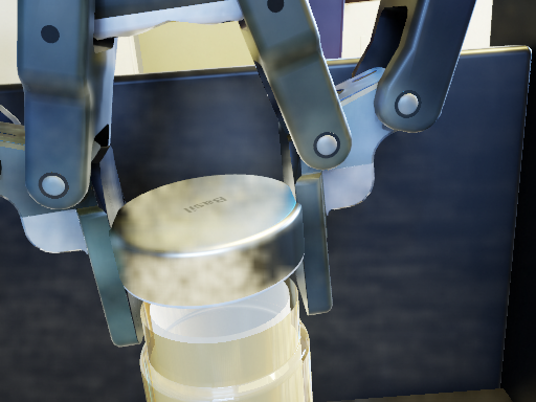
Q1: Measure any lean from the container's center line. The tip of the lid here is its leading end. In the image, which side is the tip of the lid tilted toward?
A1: Right
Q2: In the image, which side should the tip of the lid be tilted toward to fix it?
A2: Left
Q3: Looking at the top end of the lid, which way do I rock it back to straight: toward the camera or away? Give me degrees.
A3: Away from the camera, 4.4°
